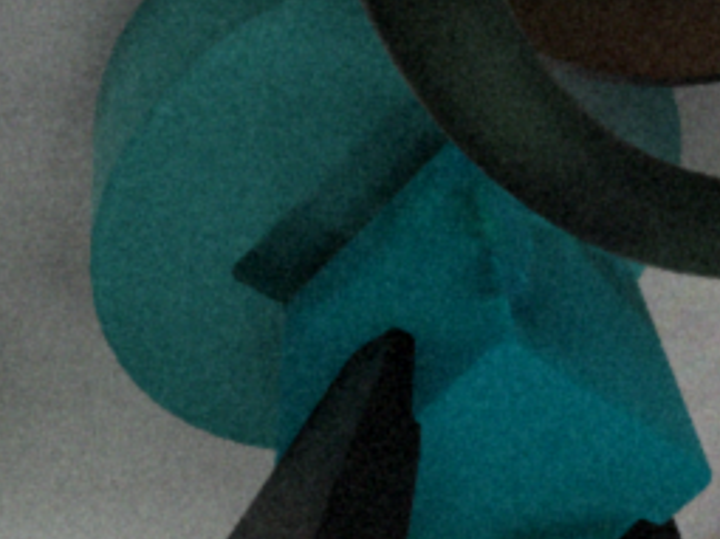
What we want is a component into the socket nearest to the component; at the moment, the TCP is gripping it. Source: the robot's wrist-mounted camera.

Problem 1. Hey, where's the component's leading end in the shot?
[460, 281]
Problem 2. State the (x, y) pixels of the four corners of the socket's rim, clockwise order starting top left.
[219, 269], [434, 69], [592, 207], [407, 376]
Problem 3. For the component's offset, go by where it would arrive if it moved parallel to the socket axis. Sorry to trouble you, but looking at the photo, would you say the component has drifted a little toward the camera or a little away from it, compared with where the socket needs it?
away
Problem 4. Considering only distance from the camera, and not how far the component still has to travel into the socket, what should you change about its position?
Move it closer to the camera
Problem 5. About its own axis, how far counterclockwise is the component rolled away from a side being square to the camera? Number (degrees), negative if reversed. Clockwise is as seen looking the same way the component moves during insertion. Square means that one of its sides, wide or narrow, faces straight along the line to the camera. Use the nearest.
34
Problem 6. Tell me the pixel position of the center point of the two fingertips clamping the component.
[489, 393]
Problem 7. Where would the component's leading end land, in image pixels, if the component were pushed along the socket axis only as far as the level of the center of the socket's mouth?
[442, 243]
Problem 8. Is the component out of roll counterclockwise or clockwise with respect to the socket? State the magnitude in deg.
counterclockwise, 3°
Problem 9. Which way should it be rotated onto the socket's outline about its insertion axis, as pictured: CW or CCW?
CW
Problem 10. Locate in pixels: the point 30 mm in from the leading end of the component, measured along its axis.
[496, 440]
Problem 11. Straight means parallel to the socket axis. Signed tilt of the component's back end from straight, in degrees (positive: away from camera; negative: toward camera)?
-7°
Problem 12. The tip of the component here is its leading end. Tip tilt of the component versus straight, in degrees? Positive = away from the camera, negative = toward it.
+7°
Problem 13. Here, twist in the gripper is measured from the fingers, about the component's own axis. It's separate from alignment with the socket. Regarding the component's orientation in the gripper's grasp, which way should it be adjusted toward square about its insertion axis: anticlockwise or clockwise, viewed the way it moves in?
Anticlockwise
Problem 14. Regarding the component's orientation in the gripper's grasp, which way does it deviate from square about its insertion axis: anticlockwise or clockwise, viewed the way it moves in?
Clockwise
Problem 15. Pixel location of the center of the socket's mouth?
[419, 236]
